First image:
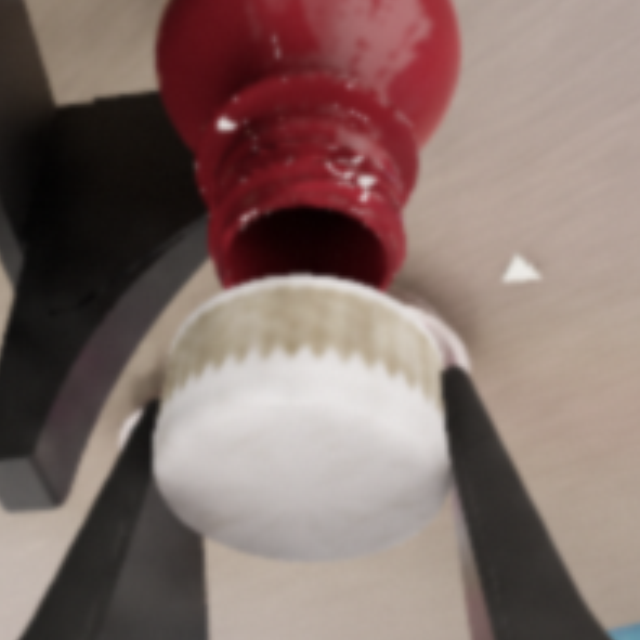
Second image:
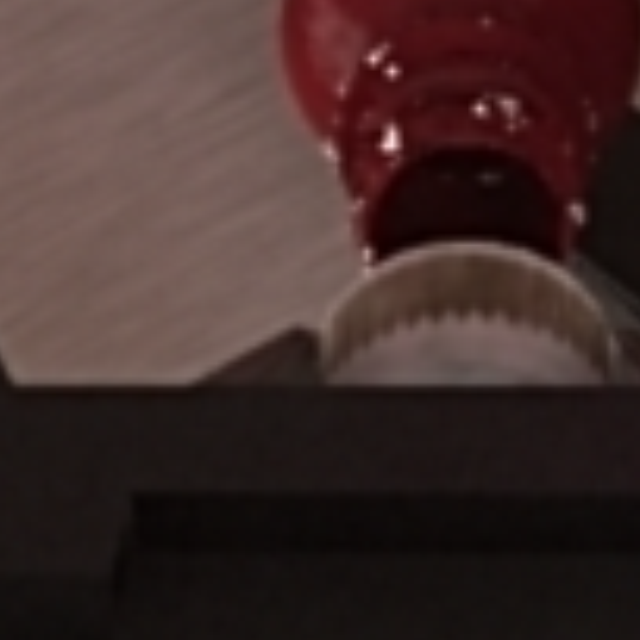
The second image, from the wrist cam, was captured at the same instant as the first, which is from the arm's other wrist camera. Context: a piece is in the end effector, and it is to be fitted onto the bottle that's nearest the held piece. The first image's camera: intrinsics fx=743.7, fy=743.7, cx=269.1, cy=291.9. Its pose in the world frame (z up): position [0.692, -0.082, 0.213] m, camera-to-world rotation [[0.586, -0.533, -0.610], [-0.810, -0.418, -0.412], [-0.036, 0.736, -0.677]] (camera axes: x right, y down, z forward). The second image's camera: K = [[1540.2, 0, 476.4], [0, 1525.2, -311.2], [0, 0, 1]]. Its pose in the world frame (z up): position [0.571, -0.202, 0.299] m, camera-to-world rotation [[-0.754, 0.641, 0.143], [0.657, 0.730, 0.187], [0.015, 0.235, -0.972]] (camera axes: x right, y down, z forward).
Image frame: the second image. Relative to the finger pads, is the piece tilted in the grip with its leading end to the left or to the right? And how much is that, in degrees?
Can't tell exactly from this view: probably between 14 deg left and 44 deg right. A closer look or another angle would help.
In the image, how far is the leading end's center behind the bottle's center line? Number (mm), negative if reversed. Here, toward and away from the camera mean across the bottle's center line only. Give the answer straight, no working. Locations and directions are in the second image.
+3
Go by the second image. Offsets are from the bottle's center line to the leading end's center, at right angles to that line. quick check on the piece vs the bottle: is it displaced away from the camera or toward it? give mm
away from the camera, 3 mm
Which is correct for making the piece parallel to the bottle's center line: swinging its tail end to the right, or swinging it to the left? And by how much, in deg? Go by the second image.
0 deg
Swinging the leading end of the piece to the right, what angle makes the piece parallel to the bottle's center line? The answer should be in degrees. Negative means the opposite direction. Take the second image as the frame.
0
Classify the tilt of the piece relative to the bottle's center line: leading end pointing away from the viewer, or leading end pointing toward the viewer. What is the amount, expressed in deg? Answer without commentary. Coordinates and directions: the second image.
toward, 5 deg
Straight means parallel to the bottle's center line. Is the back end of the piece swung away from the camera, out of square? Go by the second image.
Yes
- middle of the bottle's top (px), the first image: (305, 268)
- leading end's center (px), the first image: (304, 375)
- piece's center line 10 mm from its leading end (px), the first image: (301, 449)
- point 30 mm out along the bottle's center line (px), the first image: (304, 471)
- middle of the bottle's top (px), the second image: (467, 228)
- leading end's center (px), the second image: (463, 362)
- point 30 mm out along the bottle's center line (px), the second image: (470, 410)
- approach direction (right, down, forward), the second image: [-0.02, -0.24, 0.97]
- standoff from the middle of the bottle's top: 20 mm
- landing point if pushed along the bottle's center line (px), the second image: (462, 249)
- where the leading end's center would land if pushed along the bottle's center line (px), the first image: (305, 253)
